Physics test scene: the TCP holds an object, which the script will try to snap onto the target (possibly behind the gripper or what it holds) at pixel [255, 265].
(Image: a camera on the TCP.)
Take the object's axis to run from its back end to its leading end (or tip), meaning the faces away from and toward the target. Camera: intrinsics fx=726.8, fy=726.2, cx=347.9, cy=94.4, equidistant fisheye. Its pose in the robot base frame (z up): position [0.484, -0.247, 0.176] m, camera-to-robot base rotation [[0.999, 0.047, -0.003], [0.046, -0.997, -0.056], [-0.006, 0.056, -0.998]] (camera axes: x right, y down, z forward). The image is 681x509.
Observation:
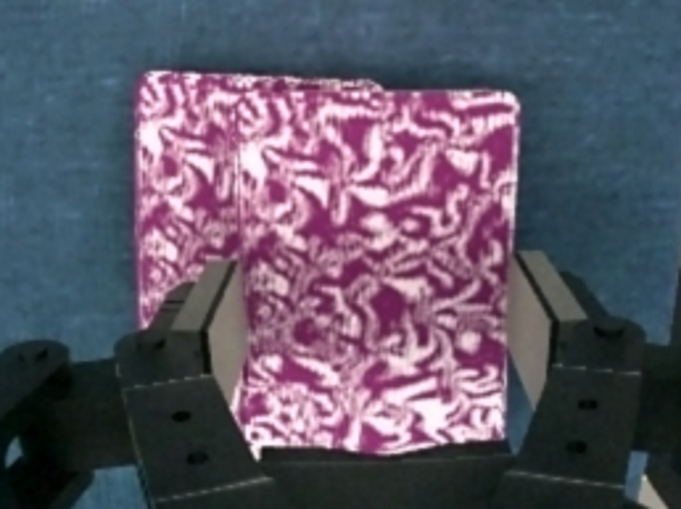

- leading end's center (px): [376, 295]
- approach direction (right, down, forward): [0.01, -0.06, 1.00]
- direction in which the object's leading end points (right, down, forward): [0.00, -0.14, 0.99]
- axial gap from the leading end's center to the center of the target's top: 13 mm
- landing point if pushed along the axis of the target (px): [374, 277]

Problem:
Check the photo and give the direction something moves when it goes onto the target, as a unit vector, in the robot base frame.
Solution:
[0.00, 0.00, -1.00]

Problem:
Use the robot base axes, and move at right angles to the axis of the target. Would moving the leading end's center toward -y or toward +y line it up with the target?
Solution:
+y

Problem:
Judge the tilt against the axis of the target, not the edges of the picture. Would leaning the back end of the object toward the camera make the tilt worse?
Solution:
No

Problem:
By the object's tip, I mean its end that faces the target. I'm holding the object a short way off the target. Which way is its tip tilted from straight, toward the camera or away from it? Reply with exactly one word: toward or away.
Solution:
toward

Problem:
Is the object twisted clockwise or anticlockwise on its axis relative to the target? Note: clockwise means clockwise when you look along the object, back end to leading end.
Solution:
anticlockwise

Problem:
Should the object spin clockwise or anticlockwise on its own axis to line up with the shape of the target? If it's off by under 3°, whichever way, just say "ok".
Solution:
clockwise

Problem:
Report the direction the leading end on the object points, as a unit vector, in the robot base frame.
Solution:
[-0.01, 0.09, -1.00]

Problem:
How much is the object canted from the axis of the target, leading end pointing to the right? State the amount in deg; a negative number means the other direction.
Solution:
-1

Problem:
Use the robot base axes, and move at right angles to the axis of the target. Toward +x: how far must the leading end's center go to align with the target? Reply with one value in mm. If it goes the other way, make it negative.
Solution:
-28

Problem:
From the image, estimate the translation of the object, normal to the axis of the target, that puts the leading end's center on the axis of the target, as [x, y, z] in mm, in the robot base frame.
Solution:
[-28.1, 1.4, 0.0]
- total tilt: 5°
